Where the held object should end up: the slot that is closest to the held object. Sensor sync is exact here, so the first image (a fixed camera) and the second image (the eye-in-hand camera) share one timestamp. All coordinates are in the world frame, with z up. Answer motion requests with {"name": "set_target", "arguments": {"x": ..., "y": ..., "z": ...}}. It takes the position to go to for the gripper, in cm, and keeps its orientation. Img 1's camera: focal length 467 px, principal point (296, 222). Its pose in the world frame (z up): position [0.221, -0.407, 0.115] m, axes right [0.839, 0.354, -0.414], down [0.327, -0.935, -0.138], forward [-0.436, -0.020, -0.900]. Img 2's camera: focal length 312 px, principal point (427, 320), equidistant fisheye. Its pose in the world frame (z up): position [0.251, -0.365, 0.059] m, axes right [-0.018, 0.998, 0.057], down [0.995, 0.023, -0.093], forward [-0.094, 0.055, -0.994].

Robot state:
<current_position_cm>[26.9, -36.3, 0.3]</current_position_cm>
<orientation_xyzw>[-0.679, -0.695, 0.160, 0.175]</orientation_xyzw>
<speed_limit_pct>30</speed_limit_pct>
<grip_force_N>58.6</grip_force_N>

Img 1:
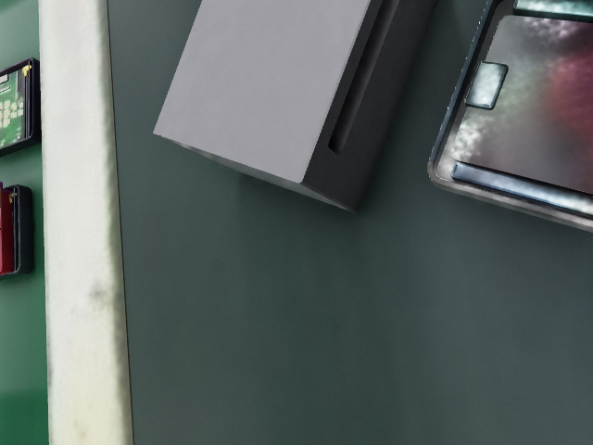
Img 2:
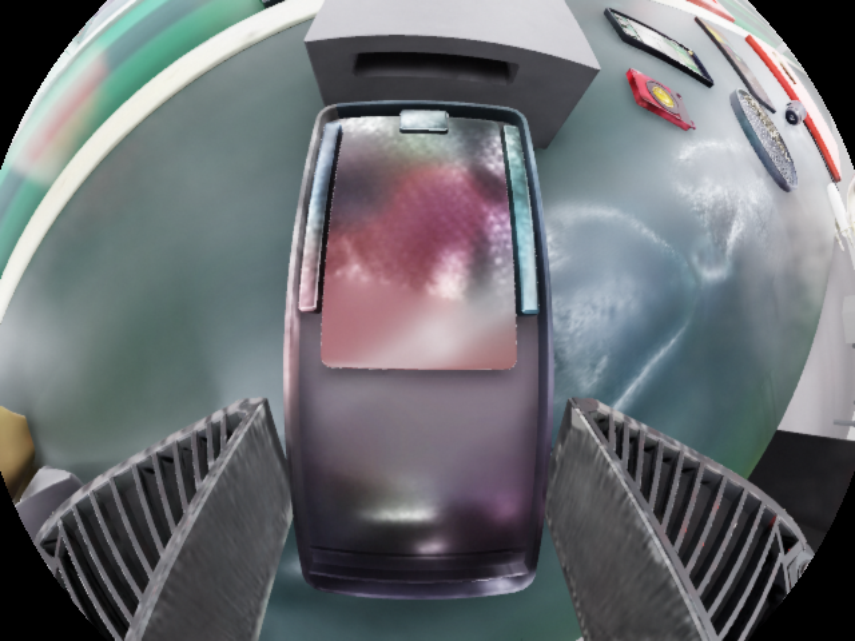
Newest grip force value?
58.6 N
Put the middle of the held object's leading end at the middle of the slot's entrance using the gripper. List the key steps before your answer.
Now at [26.9, -36.3, 0.3]
Move by [-2.9, 0.3, -0.7]
x: 26.9 - 2.9 = 24.0
y: -36.3 + 0.3 = -36.0
z: 0.3 - 0.7 = -0.4
Answer: {"name": "set_target", "arguments": {"x": 24.0, "y": -36.0, "z": -0.4}}
